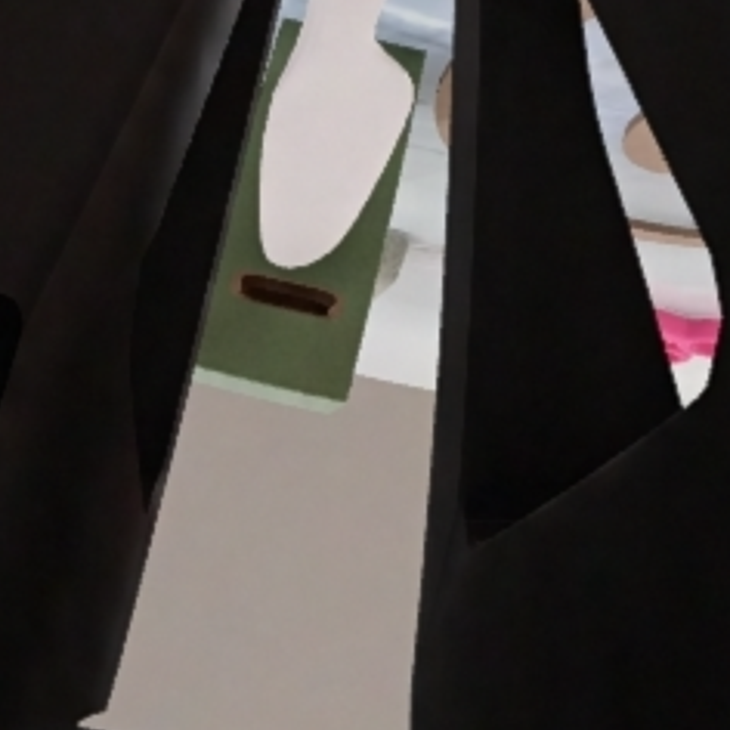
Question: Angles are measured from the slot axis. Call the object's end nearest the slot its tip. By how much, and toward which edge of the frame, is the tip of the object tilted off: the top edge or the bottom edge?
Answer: 7° toward the bottom edge
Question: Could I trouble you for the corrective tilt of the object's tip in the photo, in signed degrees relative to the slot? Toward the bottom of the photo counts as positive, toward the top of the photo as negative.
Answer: -7°
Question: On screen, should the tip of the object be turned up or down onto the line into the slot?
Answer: up
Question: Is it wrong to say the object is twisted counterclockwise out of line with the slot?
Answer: No
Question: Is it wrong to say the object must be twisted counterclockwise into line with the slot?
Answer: Yes
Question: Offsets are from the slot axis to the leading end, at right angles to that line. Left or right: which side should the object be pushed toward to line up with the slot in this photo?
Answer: left
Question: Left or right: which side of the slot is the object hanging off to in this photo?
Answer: right
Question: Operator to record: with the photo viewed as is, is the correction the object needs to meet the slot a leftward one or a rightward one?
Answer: Leftward
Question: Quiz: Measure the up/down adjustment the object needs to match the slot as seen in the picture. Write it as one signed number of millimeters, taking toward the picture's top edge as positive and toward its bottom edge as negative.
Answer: -4 mm
